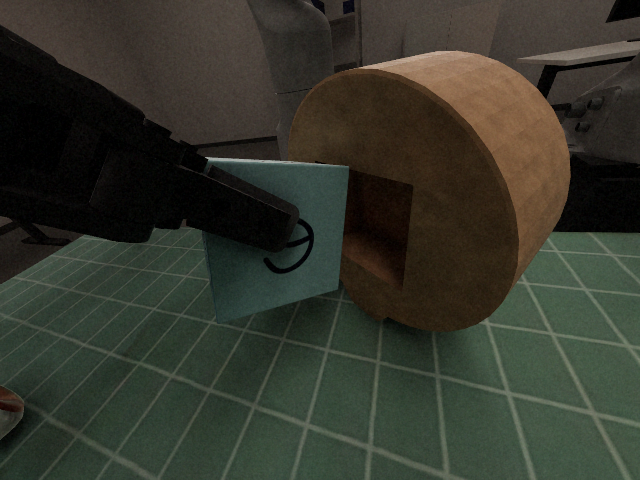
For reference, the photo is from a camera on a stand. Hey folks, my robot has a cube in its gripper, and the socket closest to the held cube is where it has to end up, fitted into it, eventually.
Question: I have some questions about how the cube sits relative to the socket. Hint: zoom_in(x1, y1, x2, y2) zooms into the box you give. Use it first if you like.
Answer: zoom_in(200, 90, 440, 330)
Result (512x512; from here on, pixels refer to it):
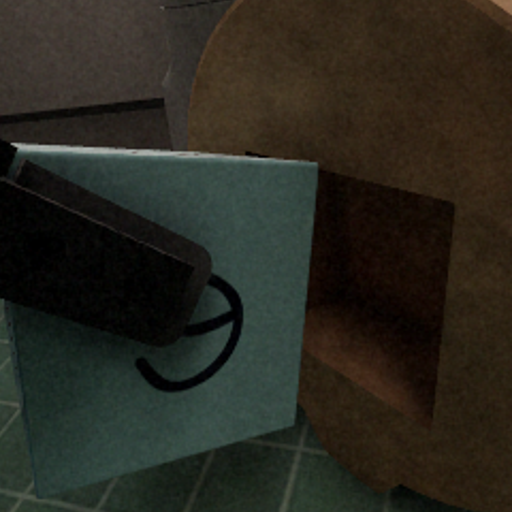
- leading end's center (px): (242, 274)
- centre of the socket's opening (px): (336, 288)
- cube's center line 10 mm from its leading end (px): (213, 277)
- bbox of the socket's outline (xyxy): [244, 150, 455, 431]
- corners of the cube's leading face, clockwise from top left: (199, 152), (321, 162), (295, 426), (198, 338)
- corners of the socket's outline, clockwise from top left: (244, 150), (455, 202), (431, 431), (276, 331)
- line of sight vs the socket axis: 55°
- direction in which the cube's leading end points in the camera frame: [0.87, -0.13, 0.48]
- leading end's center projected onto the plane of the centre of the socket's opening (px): (279, 254)
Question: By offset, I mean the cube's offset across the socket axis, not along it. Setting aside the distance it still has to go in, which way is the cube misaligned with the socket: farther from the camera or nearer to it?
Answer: Farther
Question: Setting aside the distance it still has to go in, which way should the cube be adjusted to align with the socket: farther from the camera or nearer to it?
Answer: Nearer
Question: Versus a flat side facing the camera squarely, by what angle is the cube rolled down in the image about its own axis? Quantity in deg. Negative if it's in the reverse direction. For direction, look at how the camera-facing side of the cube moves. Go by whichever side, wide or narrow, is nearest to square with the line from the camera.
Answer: 17
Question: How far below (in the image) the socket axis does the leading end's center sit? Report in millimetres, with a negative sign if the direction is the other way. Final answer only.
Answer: -18
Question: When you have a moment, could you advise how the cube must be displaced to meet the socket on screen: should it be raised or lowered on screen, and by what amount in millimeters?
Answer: Lowered, 18 mm
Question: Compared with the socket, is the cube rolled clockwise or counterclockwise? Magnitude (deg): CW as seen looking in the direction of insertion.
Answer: counterclockwise, 8°
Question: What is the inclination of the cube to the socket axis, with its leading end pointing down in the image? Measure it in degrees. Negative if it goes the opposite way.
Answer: 20
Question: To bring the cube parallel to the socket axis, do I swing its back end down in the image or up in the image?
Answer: down
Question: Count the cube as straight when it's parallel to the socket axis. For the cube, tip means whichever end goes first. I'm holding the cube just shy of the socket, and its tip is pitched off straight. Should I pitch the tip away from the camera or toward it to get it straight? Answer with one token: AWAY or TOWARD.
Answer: TOWARD
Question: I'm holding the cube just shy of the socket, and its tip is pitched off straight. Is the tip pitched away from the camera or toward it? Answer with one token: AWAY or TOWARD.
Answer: AWAY
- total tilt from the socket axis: 21°
